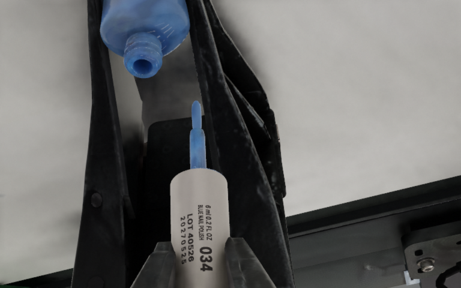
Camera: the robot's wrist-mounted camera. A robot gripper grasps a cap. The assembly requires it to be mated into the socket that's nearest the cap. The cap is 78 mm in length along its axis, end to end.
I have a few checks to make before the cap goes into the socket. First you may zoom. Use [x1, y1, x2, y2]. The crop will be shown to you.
[90, 20, 270, 200]
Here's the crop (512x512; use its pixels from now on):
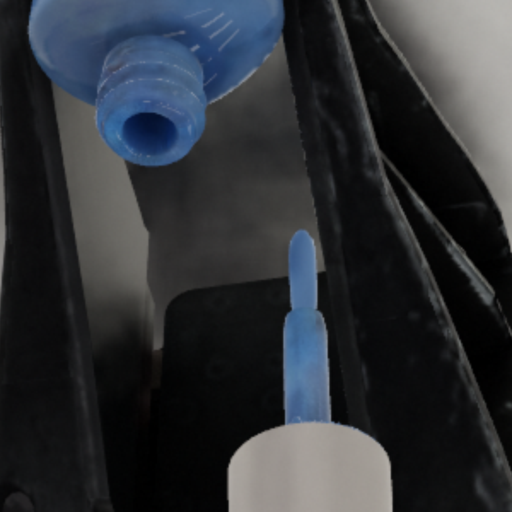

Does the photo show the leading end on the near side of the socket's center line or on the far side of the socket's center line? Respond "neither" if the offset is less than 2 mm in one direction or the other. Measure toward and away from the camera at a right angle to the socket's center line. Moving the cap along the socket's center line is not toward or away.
Far side

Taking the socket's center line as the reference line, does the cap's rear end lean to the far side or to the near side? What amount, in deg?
1° to the near side

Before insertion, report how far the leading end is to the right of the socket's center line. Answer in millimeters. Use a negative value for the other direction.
18

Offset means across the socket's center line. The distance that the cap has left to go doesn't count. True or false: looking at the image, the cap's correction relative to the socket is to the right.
False

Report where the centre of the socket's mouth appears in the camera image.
(149, 133)

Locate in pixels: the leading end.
(301, 233)

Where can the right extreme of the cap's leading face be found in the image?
(313, 233)

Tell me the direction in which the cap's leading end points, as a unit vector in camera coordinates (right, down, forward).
[-0.07, -0.76, 0.64]

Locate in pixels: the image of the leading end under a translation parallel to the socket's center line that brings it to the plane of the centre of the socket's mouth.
(299, 183)
